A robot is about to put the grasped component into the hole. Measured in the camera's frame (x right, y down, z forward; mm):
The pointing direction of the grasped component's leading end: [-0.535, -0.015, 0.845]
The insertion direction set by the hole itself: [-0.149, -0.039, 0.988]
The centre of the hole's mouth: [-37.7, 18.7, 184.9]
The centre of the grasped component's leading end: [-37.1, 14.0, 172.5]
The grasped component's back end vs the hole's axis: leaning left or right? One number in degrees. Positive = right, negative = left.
24
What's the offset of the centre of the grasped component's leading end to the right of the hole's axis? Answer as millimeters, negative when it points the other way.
-1.3
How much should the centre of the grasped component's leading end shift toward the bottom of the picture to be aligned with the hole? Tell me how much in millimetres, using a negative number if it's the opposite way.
5.2
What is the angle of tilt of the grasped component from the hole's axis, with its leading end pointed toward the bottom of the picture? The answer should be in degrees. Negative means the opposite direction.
1
